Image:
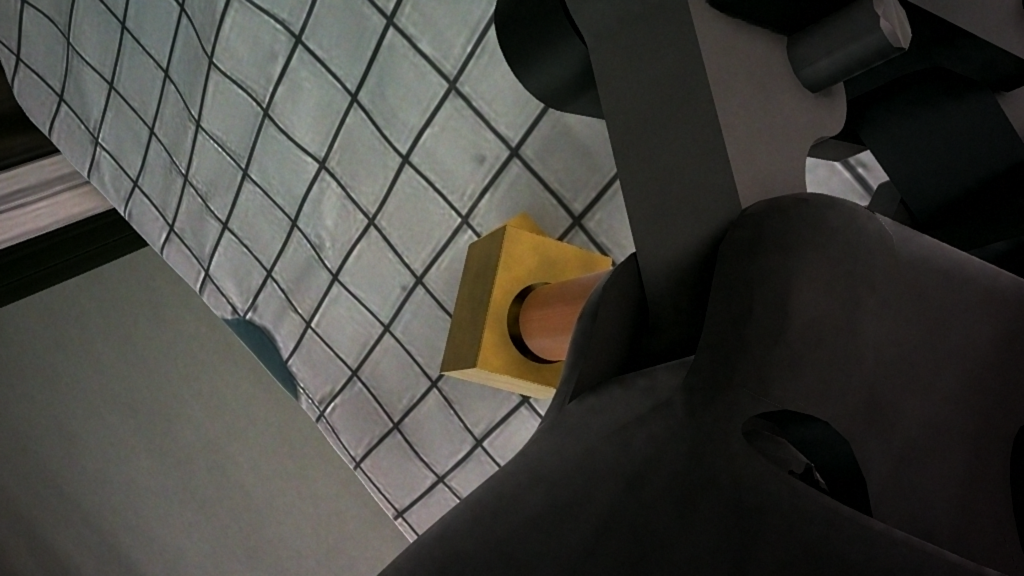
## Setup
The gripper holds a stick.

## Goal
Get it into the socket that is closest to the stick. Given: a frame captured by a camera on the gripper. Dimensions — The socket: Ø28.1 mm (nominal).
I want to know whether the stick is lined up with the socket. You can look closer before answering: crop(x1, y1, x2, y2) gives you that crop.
crop(480, 270, 640, 430)
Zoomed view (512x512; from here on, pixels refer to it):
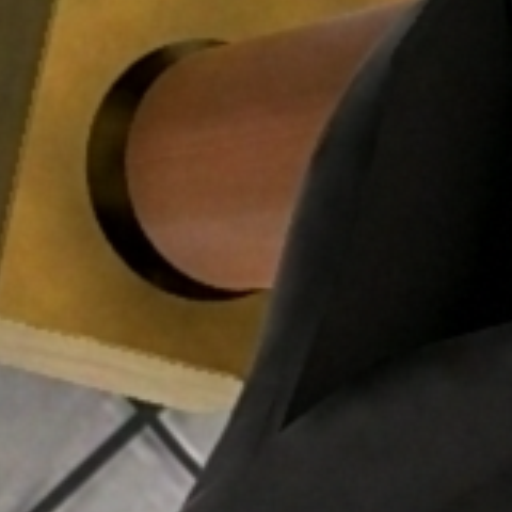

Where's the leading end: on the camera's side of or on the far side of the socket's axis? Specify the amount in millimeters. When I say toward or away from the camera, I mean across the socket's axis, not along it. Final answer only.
1.5 mm to the far side

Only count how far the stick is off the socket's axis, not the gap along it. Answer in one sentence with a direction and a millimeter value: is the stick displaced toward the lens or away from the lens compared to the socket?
It is displaced 1.5 mm away from the lens.
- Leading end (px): (234, 167)
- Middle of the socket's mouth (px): (208, 169)
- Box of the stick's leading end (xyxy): [123, 46, 340, 289]
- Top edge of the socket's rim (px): (179, 41)
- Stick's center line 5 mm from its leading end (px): (255, 164)
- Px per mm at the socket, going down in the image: 9.4
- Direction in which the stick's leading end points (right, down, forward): [-0.41, 0.11, 0.90]
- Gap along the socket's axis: 3.2 mm
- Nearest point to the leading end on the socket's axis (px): (220, 166)
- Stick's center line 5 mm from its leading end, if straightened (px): (253, 163)
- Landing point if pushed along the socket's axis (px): (221, 170)
